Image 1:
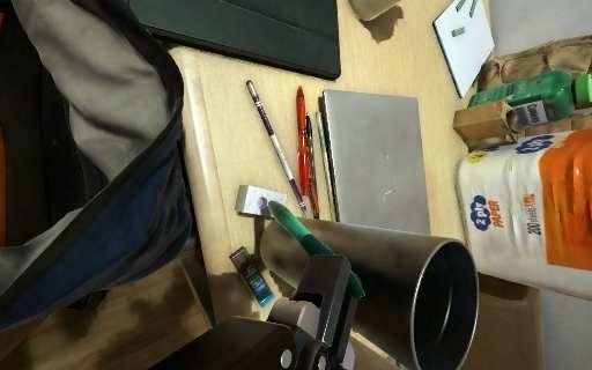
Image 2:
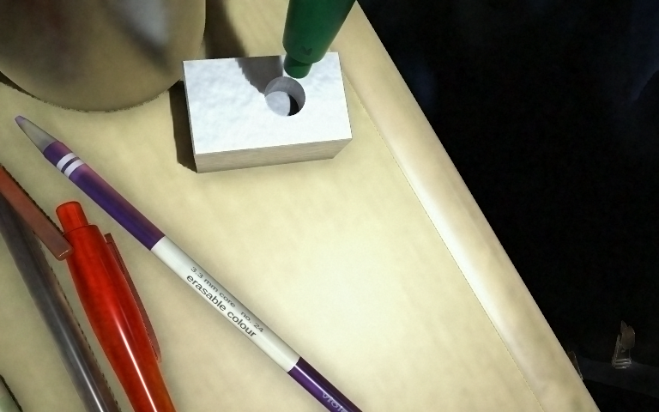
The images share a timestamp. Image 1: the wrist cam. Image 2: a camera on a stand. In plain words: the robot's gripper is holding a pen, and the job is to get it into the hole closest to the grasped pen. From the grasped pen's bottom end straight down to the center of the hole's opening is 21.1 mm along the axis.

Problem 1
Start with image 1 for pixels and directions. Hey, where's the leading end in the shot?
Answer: (271, 203)
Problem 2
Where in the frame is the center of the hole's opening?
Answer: (262, 202)
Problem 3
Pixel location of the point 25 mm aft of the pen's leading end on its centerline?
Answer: (279, 211)
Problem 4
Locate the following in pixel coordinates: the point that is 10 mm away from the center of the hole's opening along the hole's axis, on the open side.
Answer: (266, 203)
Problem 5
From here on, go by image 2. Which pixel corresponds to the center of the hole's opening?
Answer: (285, 96)
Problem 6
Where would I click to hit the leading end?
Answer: (295, 70)
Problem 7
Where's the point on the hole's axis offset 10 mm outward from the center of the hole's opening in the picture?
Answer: (289, 84)
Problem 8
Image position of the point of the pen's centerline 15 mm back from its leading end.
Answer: (310, 29)
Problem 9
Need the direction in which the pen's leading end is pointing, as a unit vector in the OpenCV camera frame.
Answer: [-0.29, 0.39, 0.87]
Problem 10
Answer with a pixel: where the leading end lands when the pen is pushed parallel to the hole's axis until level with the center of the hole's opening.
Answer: (285, 97)
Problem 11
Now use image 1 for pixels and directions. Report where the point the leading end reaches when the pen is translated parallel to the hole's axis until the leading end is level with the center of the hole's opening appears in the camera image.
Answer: (262, 202)
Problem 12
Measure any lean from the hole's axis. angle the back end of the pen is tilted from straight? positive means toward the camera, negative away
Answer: +9°
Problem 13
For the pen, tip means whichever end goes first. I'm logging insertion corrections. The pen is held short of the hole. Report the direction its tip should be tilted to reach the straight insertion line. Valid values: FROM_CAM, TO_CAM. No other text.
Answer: TO_CAM
